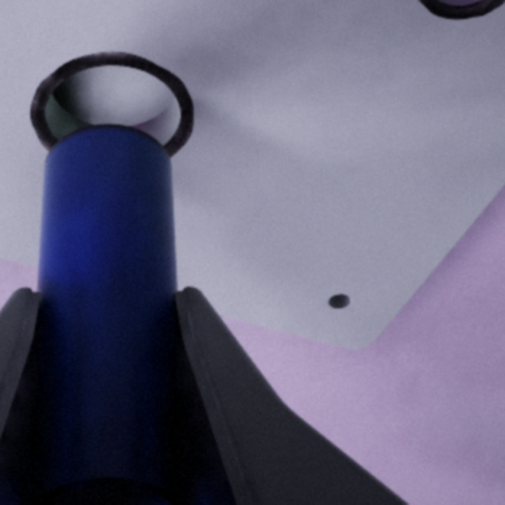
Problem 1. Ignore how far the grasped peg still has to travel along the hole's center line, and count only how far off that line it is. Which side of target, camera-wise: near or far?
Near.
